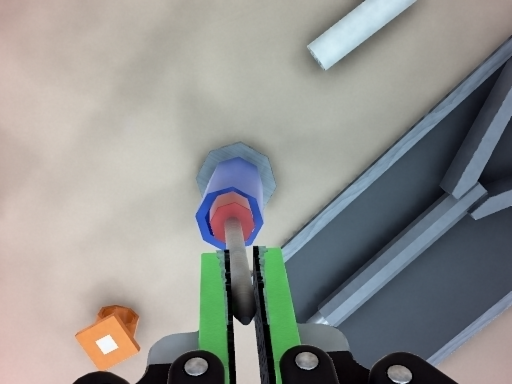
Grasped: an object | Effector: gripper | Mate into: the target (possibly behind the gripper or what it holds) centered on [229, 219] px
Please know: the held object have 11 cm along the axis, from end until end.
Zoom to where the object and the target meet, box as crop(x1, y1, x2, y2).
crop(160, 130, 300, 270)
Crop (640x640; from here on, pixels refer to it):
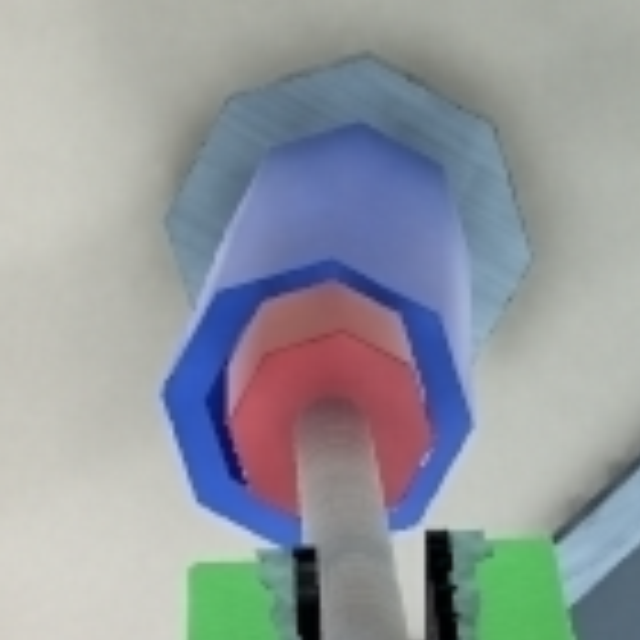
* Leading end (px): (324, 373)
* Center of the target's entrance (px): (317, 411)
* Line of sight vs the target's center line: 17.3°
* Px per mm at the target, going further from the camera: 9.3
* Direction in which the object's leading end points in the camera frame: [-0.08, -0.22, 0.97]
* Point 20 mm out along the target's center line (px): (305, 473)
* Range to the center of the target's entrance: 25.3 cm
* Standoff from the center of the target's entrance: 3.8 mm
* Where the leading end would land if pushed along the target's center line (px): (326, 362)
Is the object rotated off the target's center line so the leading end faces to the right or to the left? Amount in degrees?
Left, 4.7°
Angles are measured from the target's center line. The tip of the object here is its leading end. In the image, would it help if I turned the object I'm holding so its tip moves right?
Yes
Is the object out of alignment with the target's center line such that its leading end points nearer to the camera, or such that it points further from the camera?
Further
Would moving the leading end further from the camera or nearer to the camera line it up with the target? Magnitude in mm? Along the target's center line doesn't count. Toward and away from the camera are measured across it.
Further, 5.3 mm
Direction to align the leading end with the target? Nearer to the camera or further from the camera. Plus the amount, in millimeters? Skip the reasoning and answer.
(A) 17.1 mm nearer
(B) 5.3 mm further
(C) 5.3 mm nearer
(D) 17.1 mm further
B
